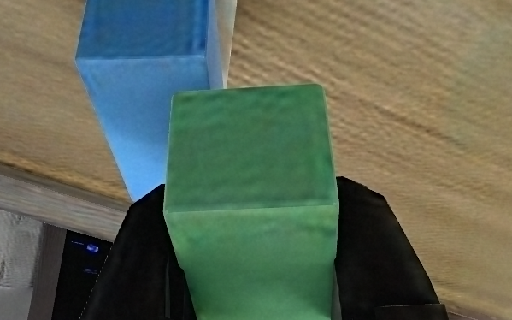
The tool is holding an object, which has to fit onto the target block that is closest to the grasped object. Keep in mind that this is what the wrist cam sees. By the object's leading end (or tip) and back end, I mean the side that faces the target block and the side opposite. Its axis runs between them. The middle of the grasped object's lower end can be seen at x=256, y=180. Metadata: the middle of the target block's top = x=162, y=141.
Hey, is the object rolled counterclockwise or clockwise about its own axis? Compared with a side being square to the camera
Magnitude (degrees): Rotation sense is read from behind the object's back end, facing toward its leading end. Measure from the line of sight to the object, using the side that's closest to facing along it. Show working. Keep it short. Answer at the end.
Across its leading end, its midline runs from x=191, y=184 to x=321, y=176
Square to the camera, that would run from x=191, y=182 to x=321, y=178
So it's rolled about 2° counterclockwise
Final answer: 2 degrees counterclockwise
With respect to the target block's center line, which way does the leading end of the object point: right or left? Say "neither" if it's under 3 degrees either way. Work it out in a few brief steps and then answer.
Leading end at x=256, y=180
20 mm back along its center line: x=258, y=255
If it were straight, that would be at x=255, y=260
The difference has a component of 2.0 px right
At about 4.81 px/mm, that's 2.0 / 4.81 = 0.4 mm
Its back end leans asin(0.4 / 20) = 1° that way, so its leading end points left
Final answer: neither
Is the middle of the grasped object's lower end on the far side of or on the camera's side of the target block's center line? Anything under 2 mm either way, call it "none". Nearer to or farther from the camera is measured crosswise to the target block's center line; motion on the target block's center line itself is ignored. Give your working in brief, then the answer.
Leading end at x=256, y=180, target block at x=162, y=141
Gap along the axis ≈ 16.1 mm
Pushed straight on, it lands at x=256, y=123
Its miss has a component of 23.2 px towards the camera
Scale that way ≈ 2.5 px/mm
Offset = 23.2 / 2.5 = 9.3 mm
Final answer: Camera's side
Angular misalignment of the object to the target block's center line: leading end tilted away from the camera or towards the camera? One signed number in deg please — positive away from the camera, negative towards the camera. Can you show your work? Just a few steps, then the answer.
Leading end at x=256, y=180
20 mm back along its center line: x=258, y=255
If it were straight, that would be at x=255, y=260
The difference has a component of 5.1 px towards the camera
At about 2.18 px/mm, that's 5.1 / 2.18 = 2.3 mm
Its back end leans asin(2.3 / 20) = 7° that way, so its leading end points away from the camera
Final answer: 7
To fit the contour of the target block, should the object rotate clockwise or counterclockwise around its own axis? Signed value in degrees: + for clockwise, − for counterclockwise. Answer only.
1
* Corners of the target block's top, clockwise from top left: x=71, y=60, x=205, y=55, x=229, y=201, x=130, y=203
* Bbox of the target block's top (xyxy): [71, 55, 229, 203]
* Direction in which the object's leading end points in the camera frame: [0.00, -0.79, 0.61]
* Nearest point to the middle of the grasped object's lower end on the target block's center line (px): x=156, y=196
